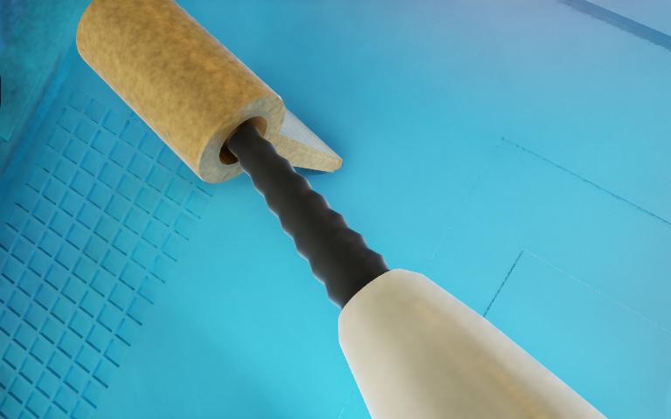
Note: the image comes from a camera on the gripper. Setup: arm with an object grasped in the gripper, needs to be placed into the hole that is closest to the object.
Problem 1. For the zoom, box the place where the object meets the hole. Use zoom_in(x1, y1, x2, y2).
zoom_in(190, 30, 460, 300)
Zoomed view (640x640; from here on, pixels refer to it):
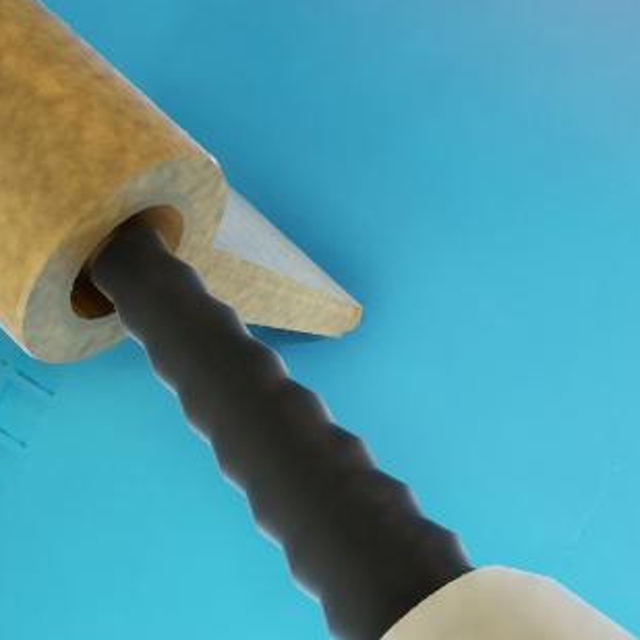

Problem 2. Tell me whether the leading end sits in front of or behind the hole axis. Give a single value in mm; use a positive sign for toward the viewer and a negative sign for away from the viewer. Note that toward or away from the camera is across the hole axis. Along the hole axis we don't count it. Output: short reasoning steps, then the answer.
Leading end at [126, 258], hole at [128, 262]
Gap along the axis ≈ 1.1 mm
Pushed straight in, it lands at [117, 249]
Its miss has a component of 17.3 px toward the viewer
Scale that way ≈ 5.91 px/mm
Offset = 17.3 / 5.91 = 2.9 mm
Answer: 2.9

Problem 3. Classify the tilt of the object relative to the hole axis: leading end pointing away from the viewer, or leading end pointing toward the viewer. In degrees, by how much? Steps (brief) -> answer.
If it were straight, the object would be seen about 63° from end-on
It's seen about 57° from end-on
Its tail end leans 63 - 57 = 6° toward the viewer, so its leading end points away from the viewer
Answer: away, 6°

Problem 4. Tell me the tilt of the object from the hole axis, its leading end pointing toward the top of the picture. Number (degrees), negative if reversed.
6

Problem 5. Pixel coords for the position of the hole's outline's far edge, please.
[151, 285]

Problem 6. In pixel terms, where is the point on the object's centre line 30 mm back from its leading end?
[359, 544]

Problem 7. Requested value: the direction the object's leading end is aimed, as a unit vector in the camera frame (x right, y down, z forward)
[-0.59, -0.70, 0.40]

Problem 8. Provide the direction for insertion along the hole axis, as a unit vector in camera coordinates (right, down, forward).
[-0.69, -0.66, 0.30]

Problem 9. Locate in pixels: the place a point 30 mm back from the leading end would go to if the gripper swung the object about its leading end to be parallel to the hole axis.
[402, 523]
